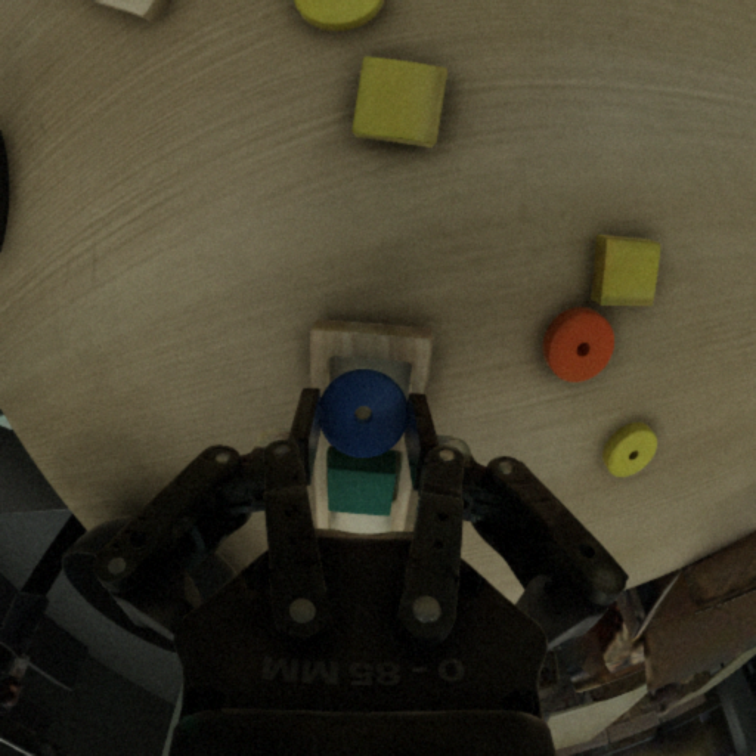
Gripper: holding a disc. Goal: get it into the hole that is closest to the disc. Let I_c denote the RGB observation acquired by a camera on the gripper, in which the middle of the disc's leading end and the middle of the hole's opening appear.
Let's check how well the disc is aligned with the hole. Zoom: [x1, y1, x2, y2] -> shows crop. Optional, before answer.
[300, 320, 450, 470]
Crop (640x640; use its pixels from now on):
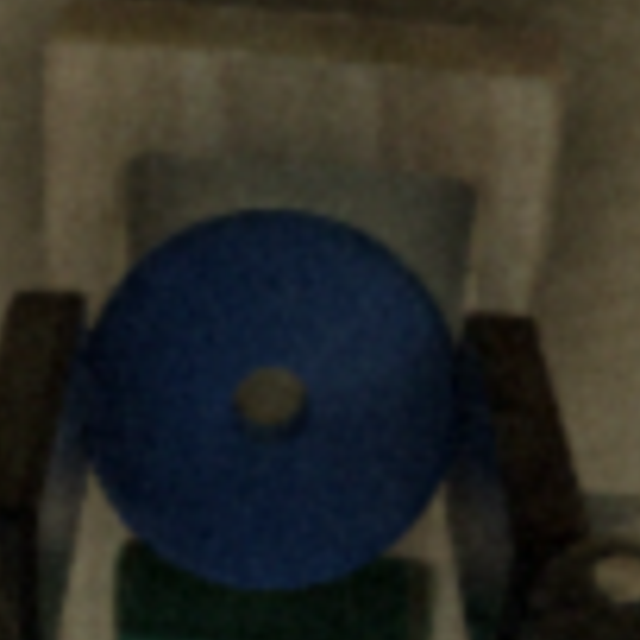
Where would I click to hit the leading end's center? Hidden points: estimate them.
(268, 387)
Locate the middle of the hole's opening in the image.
(291, 326)
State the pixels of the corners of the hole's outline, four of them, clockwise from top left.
(112, 149), (492, 179), (452, 484), (112, 456)
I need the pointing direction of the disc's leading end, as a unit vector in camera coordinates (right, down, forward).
[-0.06, -0.09, 0.99]
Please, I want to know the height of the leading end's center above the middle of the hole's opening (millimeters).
12.6 mm
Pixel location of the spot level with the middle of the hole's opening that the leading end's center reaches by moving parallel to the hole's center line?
(276, 323)
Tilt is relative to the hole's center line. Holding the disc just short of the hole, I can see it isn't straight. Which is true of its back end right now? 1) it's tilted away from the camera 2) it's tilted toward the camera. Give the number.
2
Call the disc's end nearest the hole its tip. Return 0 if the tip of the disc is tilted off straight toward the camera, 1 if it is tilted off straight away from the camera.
1
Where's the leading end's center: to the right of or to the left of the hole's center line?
Left
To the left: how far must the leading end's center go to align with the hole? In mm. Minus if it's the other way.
-1.6
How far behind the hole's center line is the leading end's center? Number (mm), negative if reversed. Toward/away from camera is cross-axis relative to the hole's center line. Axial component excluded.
-0.1
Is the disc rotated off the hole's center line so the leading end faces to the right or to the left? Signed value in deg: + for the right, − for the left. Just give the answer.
-3
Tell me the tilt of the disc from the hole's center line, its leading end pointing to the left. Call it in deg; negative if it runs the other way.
3
